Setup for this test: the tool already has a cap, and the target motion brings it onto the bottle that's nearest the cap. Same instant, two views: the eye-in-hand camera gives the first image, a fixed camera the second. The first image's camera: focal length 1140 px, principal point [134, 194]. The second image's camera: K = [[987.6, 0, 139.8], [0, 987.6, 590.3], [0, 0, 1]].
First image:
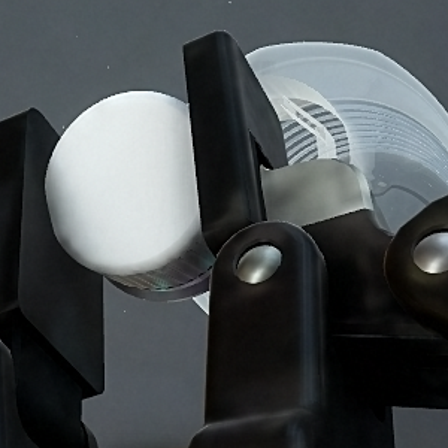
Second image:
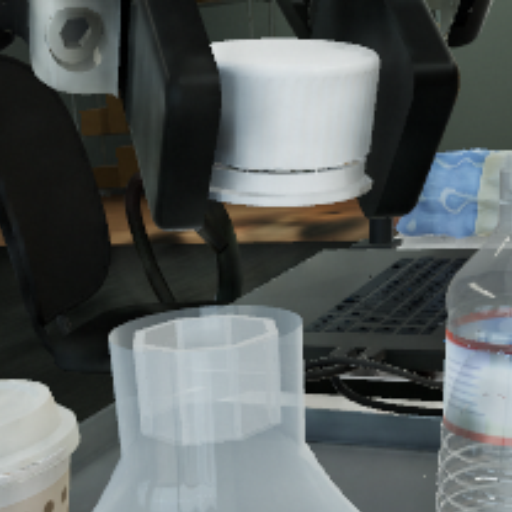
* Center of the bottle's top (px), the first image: [263, 160]
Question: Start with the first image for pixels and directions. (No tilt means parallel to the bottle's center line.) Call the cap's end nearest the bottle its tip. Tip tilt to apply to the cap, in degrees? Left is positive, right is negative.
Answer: +6°
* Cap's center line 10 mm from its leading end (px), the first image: [145, 191]
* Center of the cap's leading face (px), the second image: [272, 183]
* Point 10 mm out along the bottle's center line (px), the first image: [250, 150]
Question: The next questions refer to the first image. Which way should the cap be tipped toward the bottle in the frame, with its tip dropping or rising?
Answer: rising
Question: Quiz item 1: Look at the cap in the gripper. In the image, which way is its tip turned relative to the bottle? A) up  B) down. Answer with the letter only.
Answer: B
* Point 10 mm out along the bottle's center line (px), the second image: [199, 258]
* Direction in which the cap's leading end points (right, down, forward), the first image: [0.39, 0.25, 0.89]
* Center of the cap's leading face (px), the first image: [171, 208]
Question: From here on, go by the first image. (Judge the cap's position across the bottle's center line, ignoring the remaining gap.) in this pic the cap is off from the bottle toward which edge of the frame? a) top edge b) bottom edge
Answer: b
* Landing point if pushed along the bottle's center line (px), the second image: [276, 312]
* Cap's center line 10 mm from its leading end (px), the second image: [278, 105]
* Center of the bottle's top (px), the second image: [204, 331]
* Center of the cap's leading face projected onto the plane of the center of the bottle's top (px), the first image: [201, 221]
